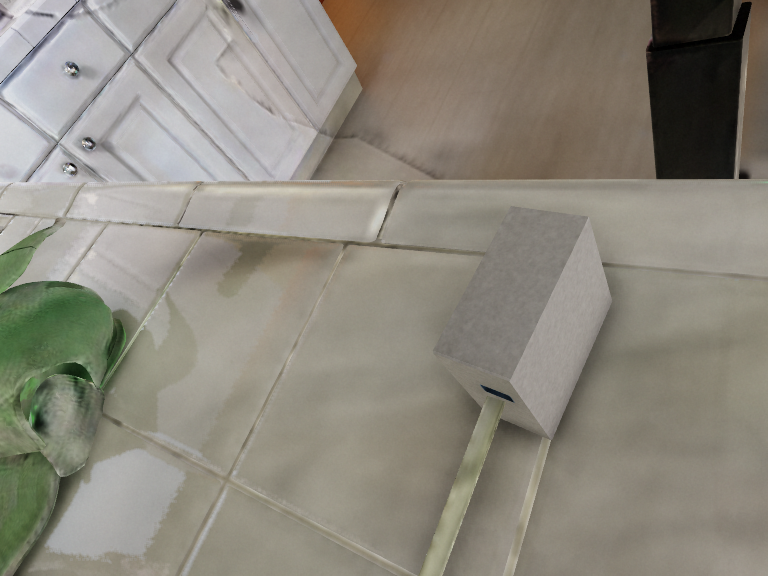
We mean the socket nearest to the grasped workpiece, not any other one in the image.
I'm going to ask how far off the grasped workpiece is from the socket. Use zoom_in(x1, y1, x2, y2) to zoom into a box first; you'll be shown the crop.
zoom_in(410, 360, 570, 520)
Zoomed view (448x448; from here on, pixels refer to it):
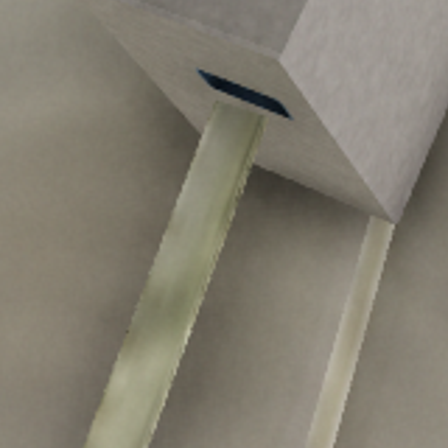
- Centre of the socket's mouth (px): [243, 93]
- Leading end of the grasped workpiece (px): [242, 109]
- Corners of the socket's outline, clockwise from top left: [195, 68], [278, 100], [292, 119], [211, 87]
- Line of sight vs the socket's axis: 77 degrees
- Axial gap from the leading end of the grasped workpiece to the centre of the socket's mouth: 1.4 mm
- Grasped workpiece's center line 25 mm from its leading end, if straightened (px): [122, 357]
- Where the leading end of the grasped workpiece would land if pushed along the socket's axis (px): [248, 96]
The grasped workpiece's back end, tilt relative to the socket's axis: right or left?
Right
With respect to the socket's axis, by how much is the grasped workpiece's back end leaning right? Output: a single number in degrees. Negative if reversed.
5
